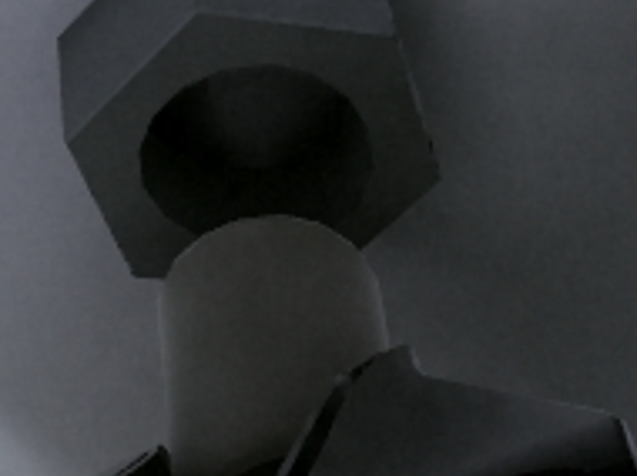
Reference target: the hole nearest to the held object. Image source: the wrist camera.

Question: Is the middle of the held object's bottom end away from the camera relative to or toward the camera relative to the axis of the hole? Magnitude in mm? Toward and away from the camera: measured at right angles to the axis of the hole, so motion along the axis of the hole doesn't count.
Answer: away, 12.2 mm
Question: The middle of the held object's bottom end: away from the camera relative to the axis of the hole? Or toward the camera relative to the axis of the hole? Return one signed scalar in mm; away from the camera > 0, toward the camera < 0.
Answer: 12.2
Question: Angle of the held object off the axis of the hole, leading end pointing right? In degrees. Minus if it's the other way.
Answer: 0
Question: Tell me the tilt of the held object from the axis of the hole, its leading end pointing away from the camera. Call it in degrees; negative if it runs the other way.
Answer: -1
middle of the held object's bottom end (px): [269, 292]
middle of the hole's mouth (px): [258, 162]
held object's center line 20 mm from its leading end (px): [293, 429]
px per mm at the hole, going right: 9.4
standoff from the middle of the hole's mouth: 7.2 mm
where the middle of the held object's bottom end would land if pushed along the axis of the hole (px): [261, 248]
